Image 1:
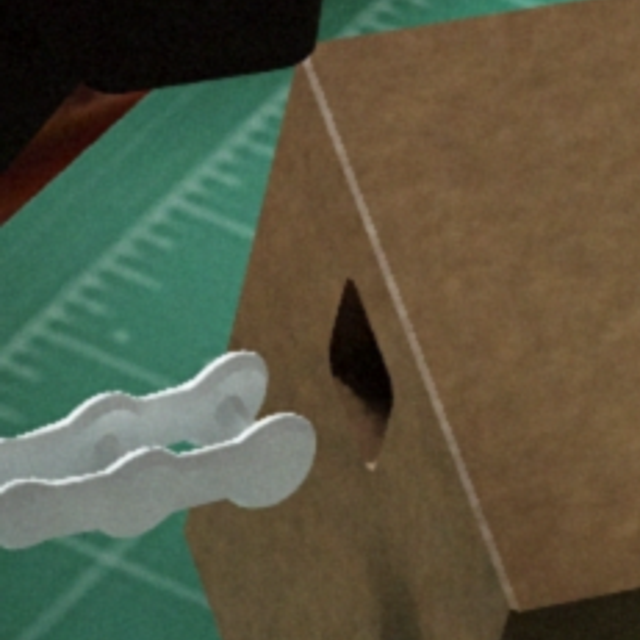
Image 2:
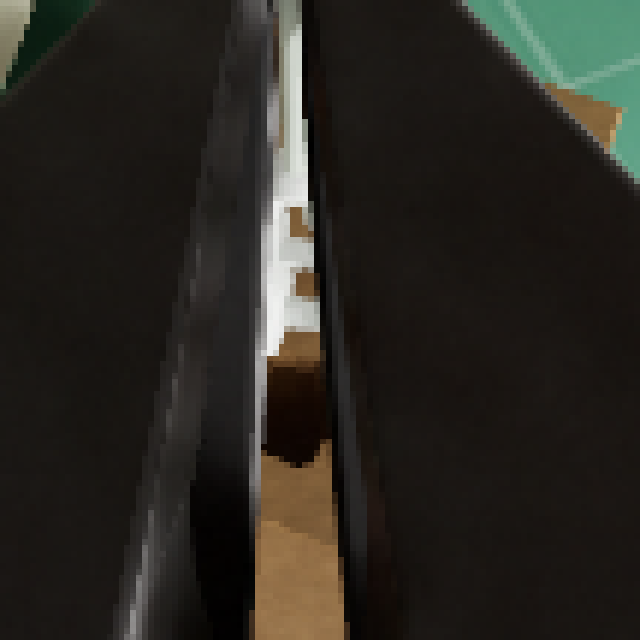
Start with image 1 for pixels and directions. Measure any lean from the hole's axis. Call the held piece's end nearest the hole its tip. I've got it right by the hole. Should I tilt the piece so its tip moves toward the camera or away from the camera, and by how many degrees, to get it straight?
Tip toward the camera, 14°

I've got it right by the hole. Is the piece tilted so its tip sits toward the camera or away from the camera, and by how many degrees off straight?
Tip away from the camera, 14°

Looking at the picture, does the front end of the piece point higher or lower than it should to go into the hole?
higher

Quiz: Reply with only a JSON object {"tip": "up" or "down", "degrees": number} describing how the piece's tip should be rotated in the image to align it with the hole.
{"tip": "down", "degrees": 2}

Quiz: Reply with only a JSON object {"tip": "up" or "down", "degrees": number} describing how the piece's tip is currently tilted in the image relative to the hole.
{"tip": "up", "degrees": 2}

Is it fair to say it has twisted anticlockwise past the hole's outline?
Yes

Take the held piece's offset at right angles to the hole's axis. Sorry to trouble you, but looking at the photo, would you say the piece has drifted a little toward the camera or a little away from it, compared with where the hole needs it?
away

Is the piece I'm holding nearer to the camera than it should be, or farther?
It's farther than it should be.

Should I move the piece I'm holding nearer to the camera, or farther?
I should move it nearer.

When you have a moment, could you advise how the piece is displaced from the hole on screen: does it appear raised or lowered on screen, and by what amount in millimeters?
Lowered, 2.7 mm

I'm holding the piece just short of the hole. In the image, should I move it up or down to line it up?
up
